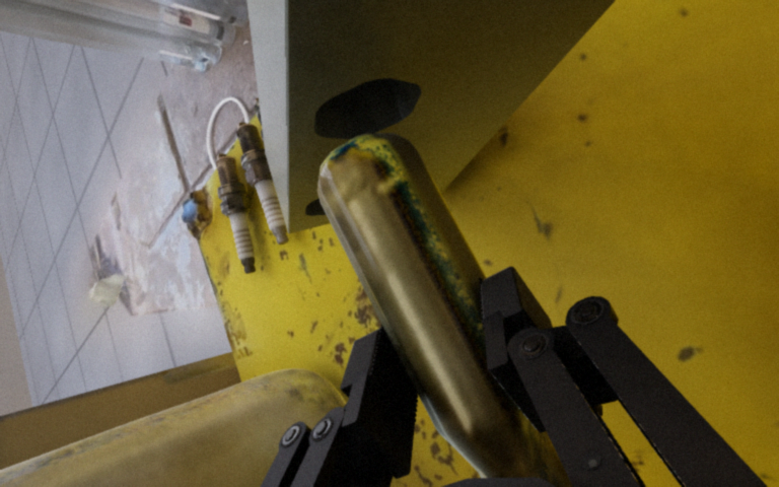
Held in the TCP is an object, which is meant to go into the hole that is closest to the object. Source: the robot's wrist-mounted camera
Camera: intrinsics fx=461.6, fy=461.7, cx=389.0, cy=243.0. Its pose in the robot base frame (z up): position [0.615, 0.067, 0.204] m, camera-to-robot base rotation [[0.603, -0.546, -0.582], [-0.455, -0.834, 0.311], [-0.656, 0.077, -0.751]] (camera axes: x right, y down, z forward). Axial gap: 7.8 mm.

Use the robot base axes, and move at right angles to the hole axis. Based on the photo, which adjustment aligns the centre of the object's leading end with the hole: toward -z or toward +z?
-z
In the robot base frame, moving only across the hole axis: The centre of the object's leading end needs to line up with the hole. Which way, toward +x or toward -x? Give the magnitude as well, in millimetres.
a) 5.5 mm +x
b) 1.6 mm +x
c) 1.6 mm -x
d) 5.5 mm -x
a
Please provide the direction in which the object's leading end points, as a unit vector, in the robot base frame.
[0.13, 0.98, 0.13]
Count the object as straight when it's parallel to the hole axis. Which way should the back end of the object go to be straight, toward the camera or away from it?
Toward the camera, by 2°.
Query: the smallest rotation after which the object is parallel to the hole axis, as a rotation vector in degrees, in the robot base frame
[-7, 2, -6]
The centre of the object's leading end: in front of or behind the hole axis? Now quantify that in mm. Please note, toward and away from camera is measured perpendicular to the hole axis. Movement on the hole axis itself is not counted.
Behind, 0.9 mm
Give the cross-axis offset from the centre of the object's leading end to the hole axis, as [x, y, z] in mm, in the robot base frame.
[5.5, -1.3, -3.4]
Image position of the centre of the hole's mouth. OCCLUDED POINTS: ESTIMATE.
[367, 112]
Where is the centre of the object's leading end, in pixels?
[352, 148]
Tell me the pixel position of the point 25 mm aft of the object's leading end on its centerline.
[396, 233]
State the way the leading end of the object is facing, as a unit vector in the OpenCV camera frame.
[-0.45, -0.88, 0.14]
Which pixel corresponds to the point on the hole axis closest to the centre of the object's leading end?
[376, 139]
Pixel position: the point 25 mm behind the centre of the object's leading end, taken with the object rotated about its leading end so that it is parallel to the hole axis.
[382, 238]
